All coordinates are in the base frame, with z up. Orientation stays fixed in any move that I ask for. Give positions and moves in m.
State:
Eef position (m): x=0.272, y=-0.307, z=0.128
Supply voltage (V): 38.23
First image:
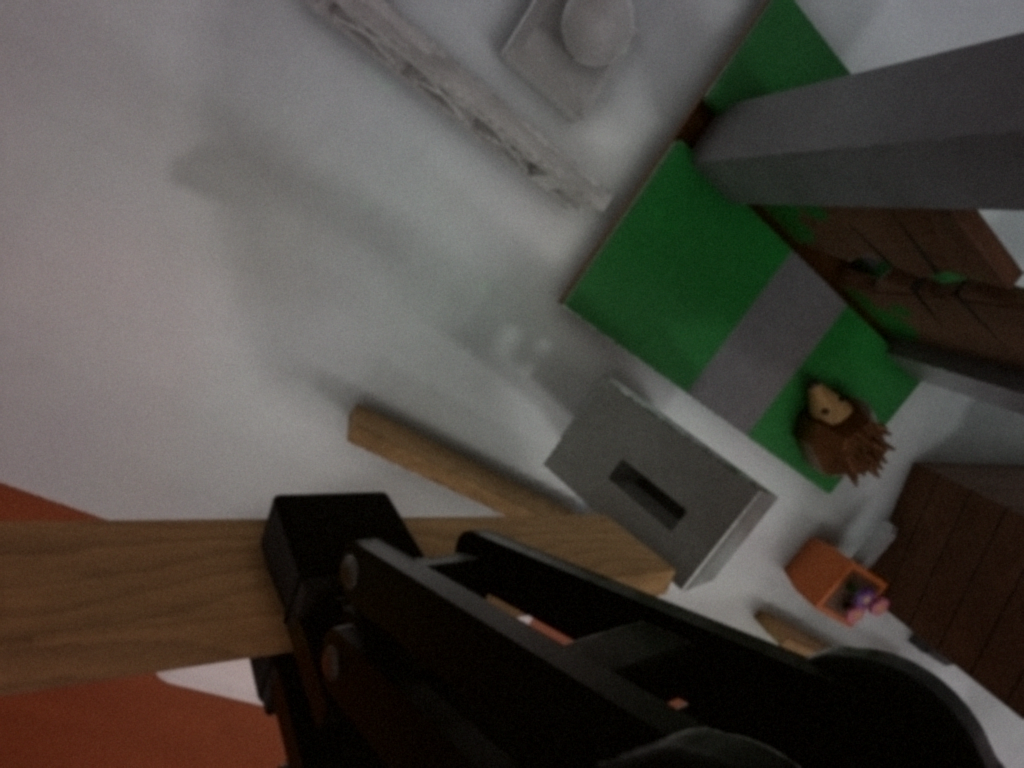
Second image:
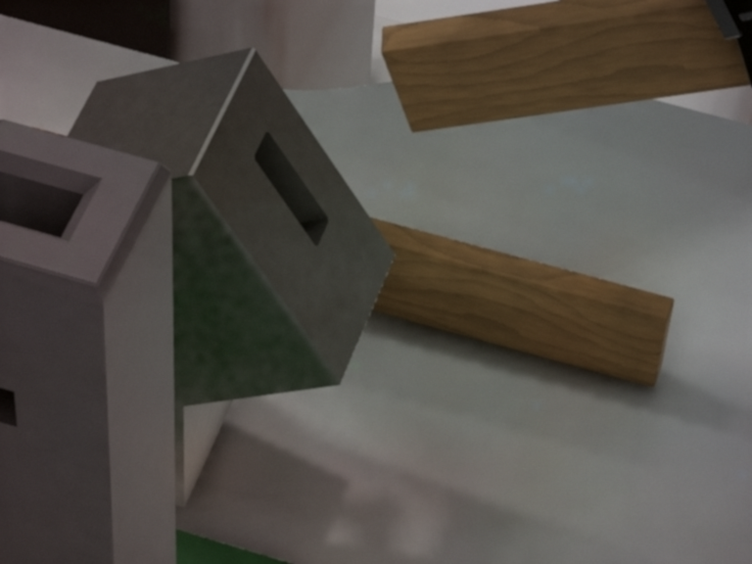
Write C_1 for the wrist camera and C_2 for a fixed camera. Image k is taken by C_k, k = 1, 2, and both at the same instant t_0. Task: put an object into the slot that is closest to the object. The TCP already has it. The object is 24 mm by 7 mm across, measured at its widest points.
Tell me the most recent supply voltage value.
38.23 V
